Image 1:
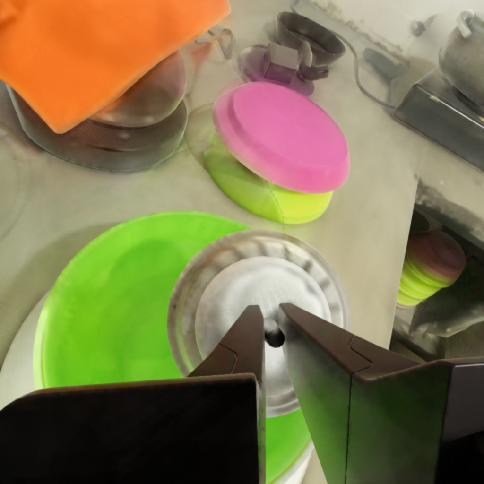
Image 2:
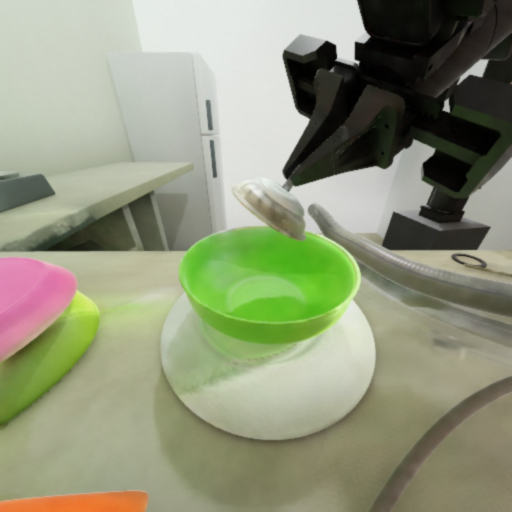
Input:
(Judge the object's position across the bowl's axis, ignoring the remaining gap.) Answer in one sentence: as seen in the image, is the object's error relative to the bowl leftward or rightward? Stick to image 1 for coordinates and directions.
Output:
Its error is rightward.
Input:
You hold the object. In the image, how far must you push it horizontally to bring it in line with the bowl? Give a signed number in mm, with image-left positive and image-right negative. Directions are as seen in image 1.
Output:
+15.0 mm
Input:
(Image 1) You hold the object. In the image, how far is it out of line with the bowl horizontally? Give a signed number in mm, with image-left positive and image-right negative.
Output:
-15.0 mm
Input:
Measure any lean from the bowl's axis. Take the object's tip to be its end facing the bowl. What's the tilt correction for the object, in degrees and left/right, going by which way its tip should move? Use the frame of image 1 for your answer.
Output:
15° left
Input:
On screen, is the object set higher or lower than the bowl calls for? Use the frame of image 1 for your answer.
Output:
lower
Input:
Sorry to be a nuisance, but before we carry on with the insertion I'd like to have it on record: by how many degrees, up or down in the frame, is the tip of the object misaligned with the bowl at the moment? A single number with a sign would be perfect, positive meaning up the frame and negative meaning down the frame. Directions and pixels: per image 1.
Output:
+29°
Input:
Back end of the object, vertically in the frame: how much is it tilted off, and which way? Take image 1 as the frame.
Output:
29°, down
